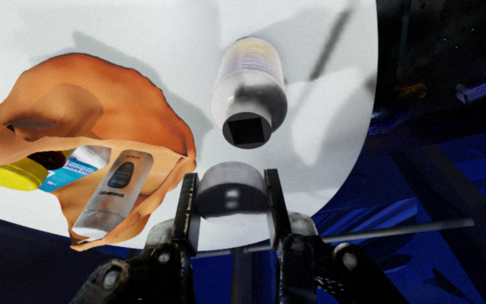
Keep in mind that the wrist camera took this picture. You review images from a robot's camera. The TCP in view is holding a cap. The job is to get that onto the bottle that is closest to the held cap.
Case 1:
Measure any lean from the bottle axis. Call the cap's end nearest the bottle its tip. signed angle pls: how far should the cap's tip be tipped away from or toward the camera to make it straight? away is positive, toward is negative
-8°
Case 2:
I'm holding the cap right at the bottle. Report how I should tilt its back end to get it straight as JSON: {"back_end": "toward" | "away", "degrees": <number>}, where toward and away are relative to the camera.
{"back_end": "away", "degrees": 8}
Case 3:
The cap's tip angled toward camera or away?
away
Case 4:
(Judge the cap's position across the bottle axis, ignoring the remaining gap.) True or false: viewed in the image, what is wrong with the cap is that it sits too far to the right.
False
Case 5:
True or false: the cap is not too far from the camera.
False
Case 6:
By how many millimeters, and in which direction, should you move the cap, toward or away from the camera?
14.2 mm toward the camera
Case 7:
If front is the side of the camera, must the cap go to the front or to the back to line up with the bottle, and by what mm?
To the front, 14.2 mm.
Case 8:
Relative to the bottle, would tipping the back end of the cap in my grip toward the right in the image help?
No
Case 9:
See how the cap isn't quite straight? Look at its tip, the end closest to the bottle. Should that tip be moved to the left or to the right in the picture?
Right
